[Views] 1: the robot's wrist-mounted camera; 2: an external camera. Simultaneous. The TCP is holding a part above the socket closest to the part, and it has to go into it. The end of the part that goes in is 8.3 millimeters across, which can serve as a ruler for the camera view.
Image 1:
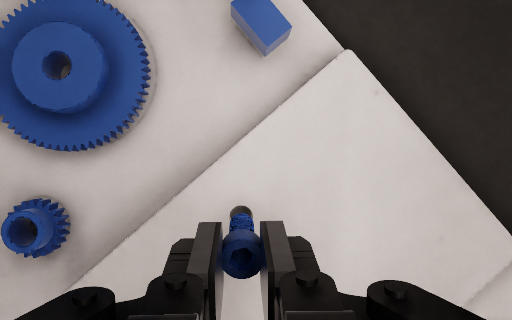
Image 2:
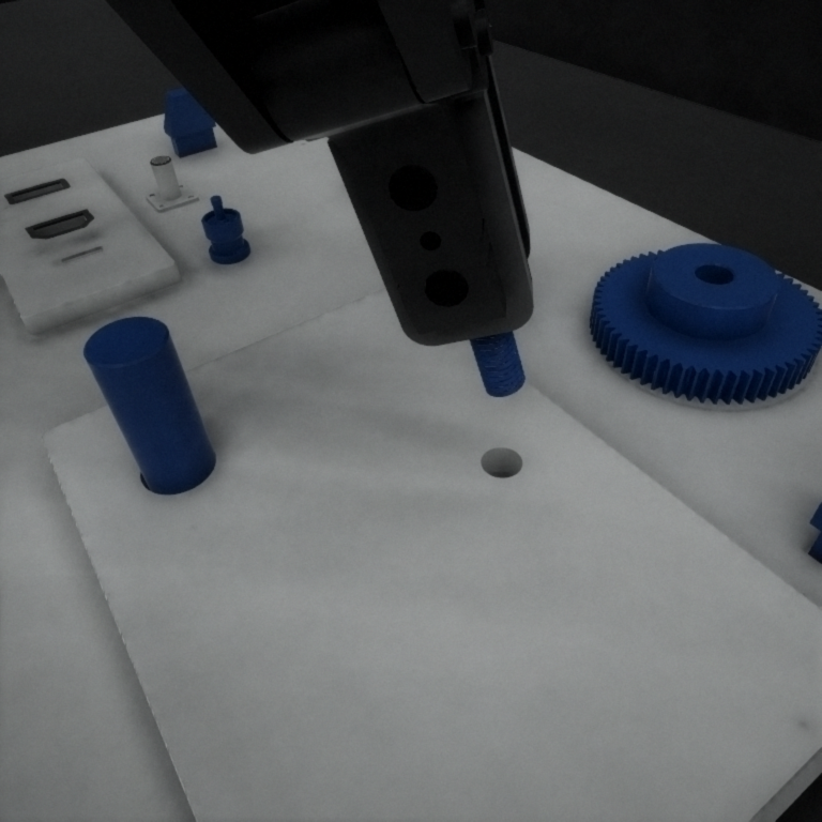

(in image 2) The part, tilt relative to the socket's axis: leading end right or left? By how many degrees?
Right, 16°
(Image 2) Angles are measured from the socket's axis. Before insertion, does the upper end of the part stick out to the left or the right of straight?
left
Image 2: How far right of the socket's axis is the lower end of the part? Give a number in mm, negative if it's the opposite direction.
-0.2
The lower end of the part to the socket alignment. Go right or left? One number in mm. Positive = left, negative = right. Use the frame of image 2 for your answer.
-0.2
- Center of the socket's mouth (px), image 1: (241, 217)
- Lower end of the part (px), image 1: (241, 223)
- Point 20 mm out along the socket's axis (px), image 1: (241, 222)
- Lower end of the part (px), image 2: (505, 383)
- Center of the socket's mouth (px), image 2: (501, 461)
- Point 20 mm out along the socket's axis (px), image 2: (505, 394)
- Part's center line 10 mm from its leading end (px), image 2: (492, 344)
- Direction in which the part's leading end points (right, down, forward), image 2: [0.32, 0.72, 0.61]
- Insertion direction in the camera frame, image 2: [0.05, 0.73, 0.69]
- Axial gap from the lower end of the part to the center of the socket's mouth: 23.1 mm
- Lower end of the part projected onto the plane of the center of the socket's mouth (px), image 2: (500, 461)
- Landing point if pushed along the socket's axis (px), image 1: (241, 217)
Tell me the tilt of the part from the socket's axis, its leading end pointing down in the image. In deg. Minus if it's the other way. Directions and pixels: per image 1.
-16
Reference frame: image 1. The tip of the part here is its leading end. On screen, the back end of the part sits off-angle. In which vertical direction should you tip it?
Up
